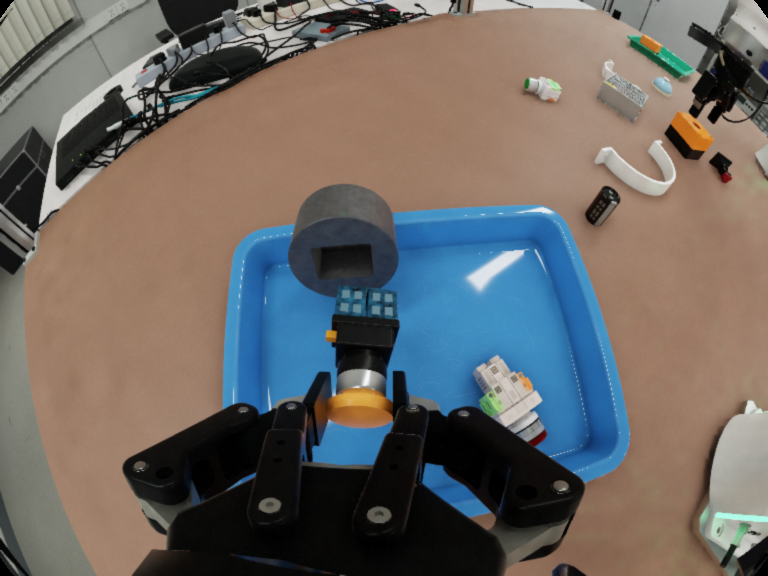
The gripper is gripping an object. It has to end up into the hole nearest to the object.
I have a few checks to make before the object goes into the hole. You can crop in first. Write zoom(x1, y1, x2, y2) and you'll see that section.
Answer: zoom(190, 210, 470, 490)
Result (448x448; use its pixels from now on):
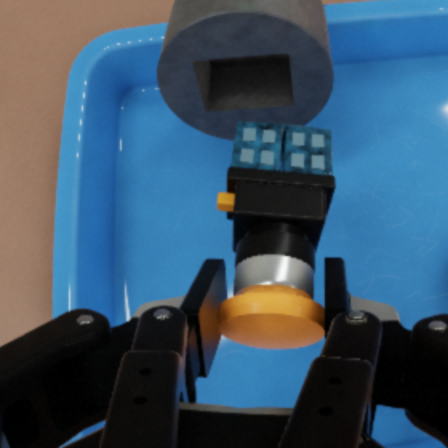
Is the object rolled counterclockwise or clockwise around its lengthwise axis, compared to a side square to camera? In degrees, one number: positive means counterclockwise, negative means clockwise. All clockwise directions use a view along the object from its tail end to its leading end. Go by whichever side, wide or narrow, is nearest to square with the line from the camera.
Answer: -3
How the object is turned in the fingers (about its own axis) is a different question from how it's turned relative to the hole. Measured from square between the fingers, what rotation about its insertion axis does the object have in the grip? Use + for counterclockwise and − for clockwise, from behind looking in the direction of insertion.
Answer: -9°
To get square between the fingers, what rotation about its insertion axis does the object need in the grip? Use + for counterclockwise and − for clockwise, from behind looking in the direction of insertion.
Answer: 9°
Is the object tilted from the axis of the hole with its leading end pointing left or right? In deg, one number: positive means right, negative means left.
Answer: 4
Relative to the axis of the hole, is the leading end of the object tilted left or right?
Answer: Right
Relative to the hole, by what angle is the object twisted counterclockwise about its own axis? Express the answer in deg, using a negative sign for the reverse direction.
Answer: -10
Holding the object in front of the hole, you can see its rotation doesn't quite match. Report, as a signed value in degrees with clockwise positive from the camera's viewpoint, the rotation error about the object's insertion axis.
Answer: +10 degrees
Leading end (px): (282, 137)
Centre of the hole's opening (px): (244, 84)
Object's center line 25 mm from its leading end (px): (278, 190)
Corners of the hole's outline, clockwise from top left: (192, 61), (289, 53), (294, 105), (205, 112)
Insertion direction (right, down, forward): [-0.06, -0.74, 0.67]
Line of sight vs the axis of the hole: 43 deg
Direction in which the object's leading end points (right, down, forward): [0.01, -0.74, 0.67]
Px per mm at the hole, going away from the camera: 1.7
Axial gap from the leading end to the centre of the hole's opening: 29.9 mm
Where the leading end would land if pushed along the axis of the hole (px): (280, 84)
